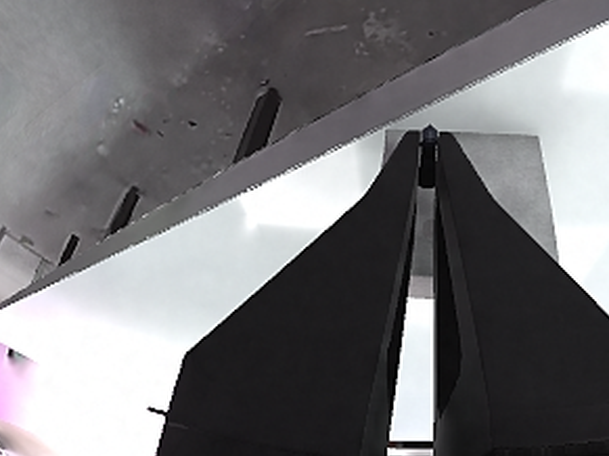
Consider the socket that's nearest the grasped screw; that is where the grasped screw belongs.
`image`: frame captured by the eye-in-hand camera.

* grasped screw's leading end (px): (426, 177)
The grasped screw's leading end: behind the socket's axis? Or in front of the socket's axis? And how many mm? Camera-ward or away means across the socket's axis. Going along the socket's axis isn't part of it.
in front, 2.8 mm
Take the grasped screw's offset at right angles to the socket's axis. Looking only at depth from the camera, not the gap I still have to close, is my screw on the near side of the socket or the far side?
It's on the near side.
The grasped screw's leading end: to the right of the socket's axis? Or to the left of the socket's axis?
left
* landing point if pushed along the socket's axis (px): (422, 236)
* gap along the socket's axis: 29.1 mm
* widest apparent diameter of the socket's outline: 27 px
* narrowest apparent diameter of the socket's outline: 22 px
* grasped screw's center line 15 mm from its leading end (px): (429, 136)
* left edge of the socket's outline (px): (421, 228)
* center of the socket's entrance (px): (434, 229)
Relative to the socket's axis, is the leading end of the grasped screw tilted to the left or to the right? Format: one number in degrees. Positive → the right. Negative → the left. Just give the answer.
0
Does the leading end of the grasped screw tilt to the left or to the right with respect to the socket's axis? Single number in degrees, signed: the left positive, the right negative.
0
